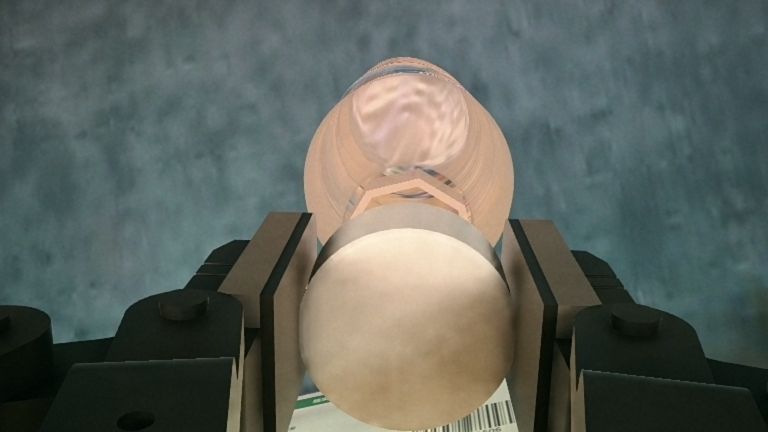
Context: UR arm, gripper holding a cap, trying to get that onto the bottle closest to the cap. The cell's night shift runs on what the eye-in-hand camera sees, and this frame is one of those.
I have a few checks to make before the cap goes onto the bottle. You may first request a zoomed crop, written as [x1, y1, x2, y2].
[270, 100, 580, 410]
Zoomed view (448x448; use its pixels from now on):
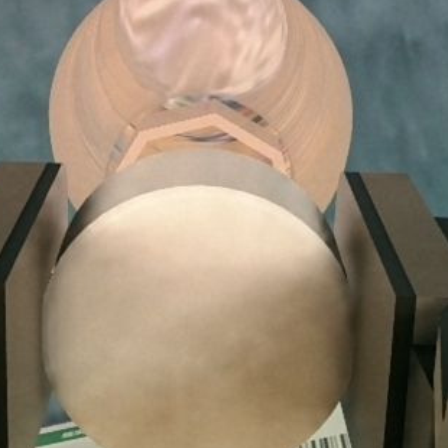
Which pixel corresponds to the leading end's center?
(198,285)
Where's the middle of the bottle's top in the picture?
(199,210)
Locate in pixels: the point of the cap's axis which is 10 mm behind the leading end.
(198,324)
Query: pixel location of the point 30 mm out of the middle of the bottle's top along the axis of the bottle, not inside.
(199,288)
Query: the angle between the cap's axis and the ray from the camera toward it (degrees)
22°
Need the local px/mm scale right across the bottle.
7.9
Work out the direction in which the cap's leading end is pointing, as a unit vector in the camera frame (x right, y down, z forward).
[0.03, -0.28, 0.96]
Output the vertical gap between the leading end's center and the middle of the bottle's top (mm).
25 mm
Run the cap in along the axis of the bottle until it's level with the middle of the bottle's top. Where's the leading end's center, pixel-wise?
(199,222)
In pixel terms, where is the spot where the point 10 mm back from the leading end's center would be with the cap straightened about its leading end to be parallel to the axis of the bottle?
(198,319)
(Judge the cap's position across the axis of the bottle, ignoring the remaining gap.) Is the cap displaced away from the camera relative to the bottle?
Yes
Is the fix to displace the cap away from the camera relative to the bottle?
No
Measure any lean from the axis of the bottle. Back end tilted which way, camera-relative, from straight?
Away from the camera.
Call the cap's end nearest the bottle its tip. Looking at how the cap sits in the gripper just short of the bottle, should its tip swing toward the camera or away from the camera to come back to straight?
Its tip should swing 3° away from the camera.
